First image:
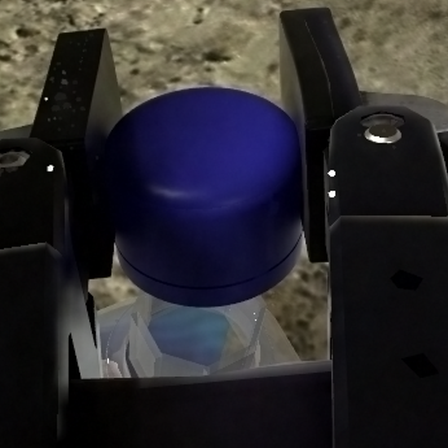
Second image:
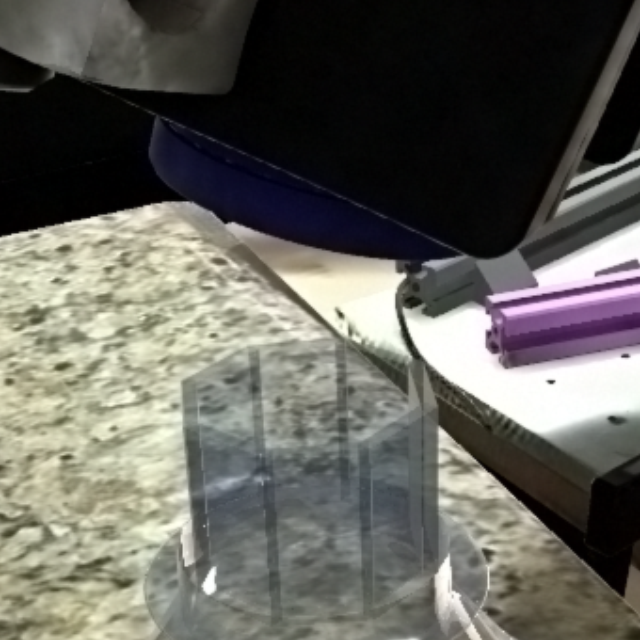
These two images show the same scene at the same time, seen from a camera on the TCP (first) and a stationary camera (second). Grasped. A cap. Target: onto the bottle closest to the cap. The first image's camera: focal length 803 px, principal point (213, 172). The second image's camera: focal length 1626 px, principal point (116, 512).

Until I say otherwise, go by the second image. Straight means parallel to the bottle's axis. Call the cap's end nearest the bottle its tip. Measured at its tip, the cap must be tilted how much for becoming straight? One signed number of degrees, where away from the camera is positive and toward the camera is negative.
+2°

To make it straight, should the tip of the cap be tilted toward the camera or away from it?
The tip should be tilted 2° away from the camera.

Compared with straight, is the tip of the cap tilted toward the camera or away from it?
The tip is tilted 2° toward the camera.

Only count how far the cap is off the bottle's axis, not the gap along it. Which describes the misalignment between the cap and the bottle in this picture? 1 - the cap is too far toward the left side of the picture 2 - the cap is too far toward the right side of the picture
2

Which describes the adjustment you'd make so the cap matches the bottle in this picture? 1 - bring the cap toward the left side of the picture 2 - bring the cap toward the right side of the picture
1

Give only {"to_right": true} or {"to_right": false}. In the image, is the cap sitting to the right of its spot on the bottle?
{"to_right": true}

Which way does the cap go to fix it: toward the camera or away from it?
Away from the camera, 1 mm.

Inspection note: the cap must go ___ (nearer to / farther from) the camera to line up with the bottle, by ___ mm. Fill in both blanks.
Farther from, 1 mm

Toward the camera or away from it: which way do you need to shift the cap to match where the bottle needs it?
Away

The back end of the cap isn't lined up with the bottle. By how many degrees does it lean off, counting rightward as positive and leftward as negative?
+17°
